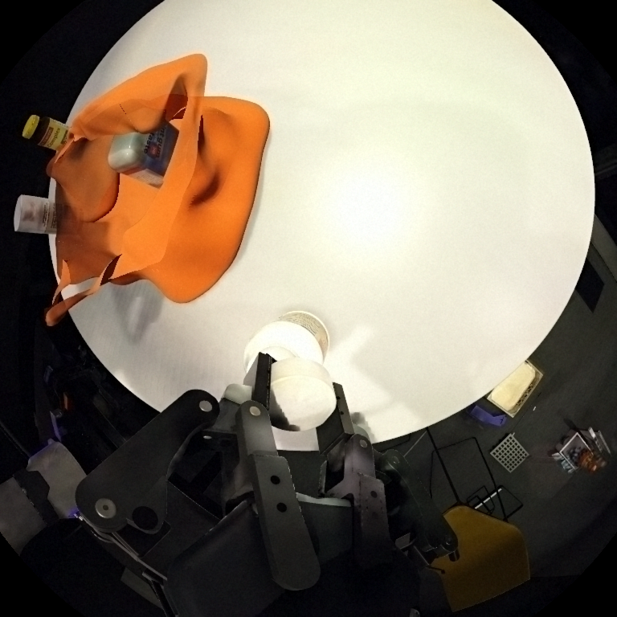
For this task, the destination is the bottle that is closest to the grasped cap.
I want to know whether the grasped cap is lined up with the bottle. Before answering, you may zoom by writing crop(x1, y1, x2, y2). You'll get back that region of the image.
crop(230, 290, 420, 480)
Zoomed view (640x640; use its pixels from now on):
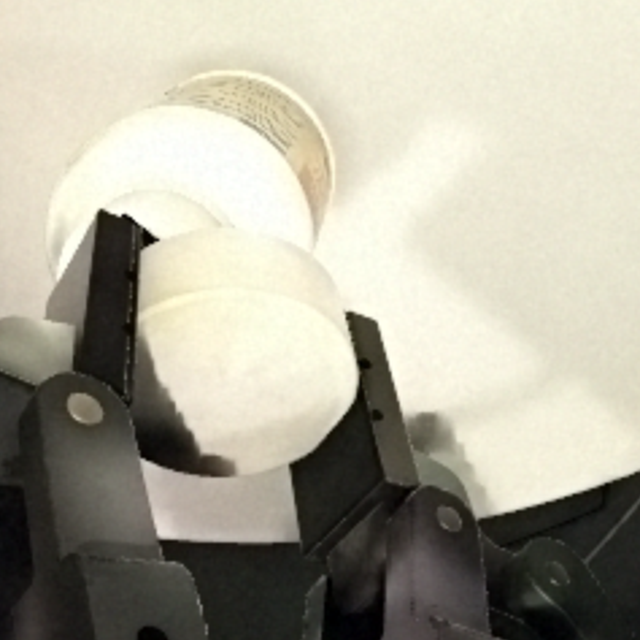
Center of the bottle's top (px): (139, 291)
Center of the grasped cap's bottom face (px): (221, 327)
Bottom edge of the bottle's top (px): (142, 369)
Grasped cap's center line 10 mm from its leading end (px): (224, 370)
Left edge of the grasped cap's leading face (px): (99, 335)
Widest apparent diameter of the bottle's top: 175 px
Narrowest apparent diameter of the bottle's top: 153 px
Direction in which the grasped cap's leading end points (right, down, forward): [-0.09, -0.40, 0.91]
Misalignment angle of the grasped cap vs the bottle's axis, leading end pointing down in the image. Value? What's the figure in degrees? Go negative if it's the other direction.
-17
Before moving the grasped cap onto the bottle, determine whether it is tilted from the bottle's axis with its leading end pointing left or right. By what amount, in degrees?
13 degrees left
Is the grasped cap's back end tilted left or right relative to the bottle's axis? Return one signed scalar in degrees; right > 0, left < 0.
13
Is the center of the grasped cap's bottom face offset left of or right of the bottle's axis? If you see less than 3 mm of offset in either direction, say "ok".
Right
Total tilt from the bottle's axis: 22 degrees
